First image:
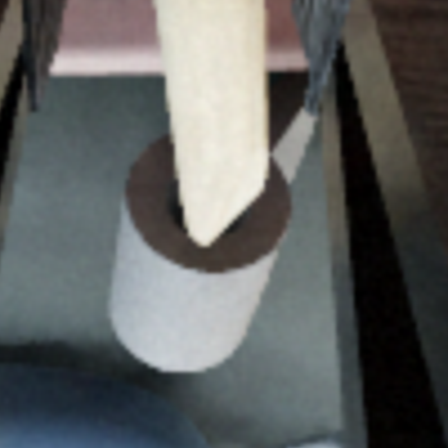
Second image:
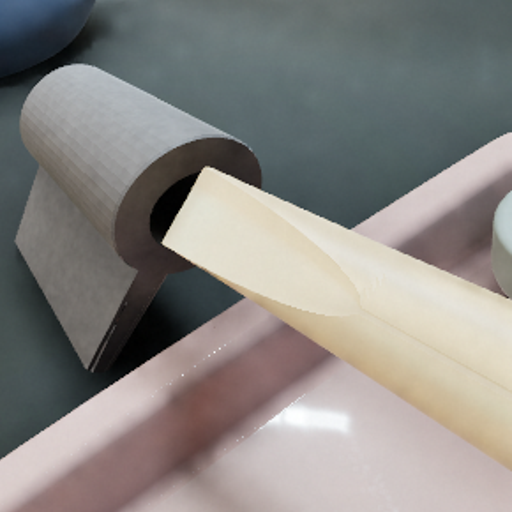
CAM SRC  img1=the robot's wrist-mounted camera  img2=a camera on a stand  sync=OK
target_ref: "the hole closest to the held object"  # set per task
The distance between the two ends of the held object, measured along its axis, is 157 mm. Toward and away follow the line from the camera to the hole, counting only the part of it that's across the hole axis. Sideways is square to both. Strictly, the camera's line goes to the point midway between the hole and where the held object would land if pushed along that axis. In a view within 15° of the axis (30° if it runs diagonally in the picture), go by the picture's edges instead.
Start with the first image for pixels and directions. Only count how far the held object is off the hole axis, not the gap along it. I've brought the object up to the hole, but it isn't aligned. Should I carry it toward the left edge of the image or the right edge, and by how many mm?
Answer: The left edge, 3.0 mm

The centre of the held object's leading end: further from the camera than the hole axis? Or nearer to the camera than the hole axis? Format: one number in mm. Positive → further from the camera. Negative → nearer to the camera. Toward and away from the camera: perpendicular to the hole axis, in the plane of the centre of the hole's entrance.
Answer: -3.2

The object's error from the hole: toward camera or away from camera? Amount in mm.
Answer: Toward camera, 3.2 mm.

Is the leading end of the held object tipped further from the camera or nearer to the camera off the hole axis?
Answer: Further

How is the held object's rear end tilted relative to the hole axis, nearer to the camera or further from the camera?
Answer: Nearer
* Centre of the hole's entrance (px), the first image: [209, 197]
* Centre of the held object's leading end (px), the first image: [226, 211]
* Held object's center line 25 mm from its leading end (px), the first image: [219, 130]
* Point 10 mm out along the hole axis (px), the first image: [217, 167]
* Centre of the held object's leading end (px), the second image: [187, 207]
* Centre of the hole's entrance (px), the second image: [188, 211]
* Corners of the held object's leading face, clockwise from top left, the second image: [202, 164], [218, 170], [174, 247], [158, 243]
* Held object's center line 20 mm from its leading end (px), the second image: [324, 281]
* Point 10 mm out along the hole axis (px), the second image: [232, 246]
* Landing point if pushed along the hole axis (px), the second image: [174, 196]
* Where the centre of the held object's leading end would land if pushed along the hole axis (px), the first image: [223, 221]

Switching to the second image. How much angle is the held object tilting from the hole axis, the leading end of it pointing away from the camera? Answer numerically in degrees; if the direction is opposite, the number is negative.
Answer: -5

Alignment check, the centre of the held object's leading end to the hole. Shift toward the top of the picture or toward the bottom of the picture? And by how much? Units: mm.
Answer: 0.4 mm down

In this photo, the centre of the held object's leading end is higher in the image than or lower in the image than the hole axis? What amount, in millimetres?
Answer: 0.4 mm higher
